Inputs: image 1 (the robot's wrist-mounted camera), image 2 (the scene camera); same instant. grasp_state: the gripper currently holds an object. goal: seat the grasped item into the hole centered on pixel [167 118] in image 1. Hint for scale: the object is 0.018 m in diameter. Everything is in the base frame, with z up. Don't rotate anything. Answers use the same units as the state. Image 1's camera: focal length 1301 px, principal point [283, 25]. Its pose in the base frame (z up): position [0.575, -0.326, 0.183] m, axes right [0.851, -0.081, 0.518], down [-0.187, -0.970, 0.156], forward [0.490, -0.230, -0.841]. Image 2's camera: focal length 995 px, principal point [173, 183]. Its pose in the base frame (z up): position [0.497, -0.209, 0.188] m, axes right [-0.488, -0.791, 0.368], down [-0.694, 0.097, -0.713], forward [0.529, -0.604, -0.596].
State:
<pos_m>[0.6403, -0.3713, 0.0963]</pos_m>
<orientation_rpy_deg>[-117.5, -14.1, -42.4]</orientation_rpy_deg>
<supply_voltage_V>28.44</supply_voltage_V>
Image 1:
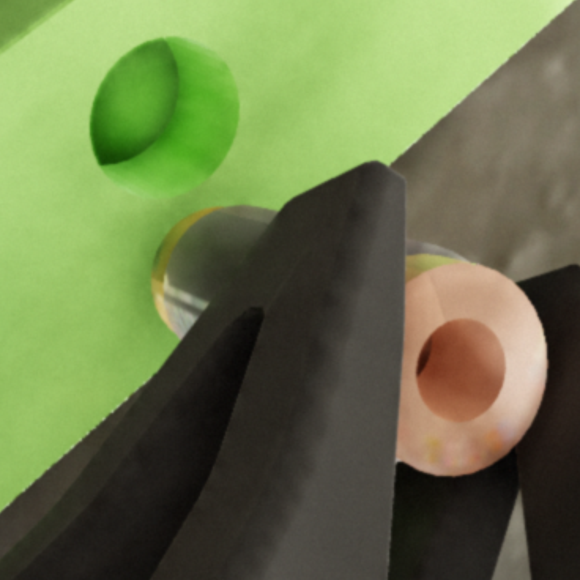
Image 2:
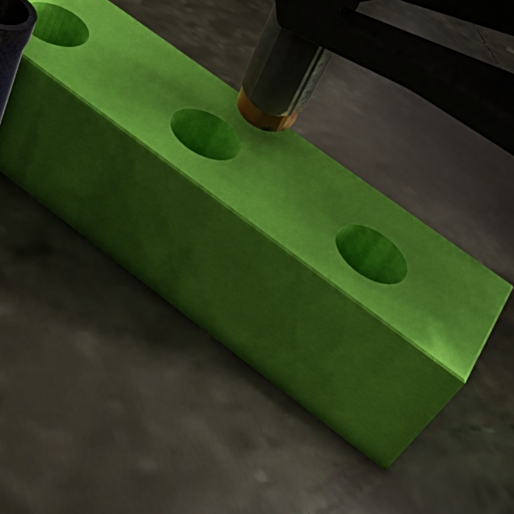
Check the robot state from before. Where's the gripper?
[0.6403, -0.3713, 0.0963]
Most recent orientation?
[-117.5, -14.1, -42.4]
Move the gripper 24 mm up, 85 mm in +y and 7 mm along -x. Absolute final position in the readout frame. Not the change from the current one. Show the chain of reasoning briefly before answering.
Now at [0.6403, -0.3713, 0.0963]
Move by [-0.0070, 0.0850, 0.0240]
x: 0.6403 - 0.0070 = 0.6333
y: -0.3713 + 0.0850 = -0.2863
z: 0.0963 + 0.0240 = 0.1203
Answer: [0.6333, -0.2863, 0.1203]
